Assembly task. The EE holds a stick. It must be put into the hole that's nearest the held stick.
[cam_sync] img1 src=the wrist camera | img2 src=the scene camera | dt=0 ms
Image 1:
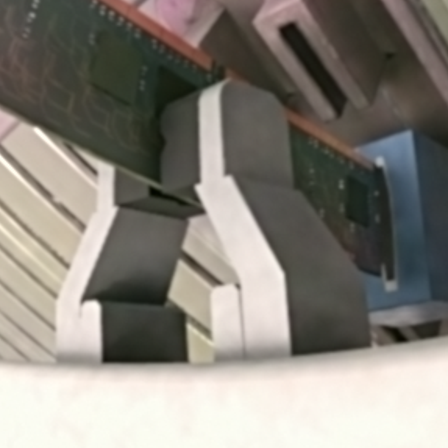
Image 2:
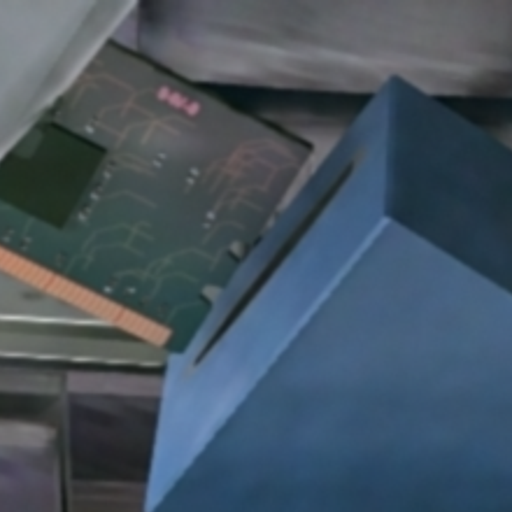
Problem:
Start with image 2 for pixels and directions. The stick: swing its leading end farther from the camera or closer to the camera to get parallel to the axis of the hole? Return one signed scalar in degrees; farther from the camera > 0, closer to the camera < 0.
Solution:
+2
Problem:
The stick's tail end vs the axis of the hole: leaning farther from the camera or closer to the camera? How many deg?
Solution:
farther, 2 deg
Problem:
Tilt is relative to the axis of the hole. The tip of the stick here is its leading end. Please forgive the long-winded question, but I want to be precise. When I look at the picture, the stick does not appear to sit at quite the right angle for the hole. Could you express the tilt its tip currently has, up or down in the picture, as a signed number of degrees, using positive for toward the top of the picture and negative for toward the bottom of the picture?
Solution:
+5°
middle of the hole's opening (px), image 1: (385, 222)
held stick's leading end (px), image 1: (378, 219)
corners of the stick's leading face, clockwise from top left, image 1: (374, 166), (378, 165), (382, 276), (378, 277)
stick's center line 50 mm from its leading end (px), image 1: (248, 153)
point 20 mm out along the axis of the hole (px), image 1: (342, 207)
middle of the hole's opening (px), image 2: (271, 268)
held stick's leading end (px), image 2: (246, 253)
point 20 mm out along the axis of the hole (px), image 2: (116, 174)
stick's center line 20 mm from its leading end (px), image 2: (82, 171)
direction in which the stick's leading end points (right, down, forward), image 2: [0.87, 0.41, 0.29]
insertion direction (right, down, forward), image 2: [0.82, 0.47, 0.33]
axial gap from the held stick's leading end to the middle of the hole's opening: 3.3 mm
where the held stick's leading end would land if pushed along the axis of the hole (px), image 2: (270, 268)
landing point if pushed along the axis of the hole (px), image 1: (385, 221)
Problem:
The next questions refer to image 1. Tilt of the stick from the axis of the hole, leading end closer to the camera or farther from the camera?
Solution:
closer
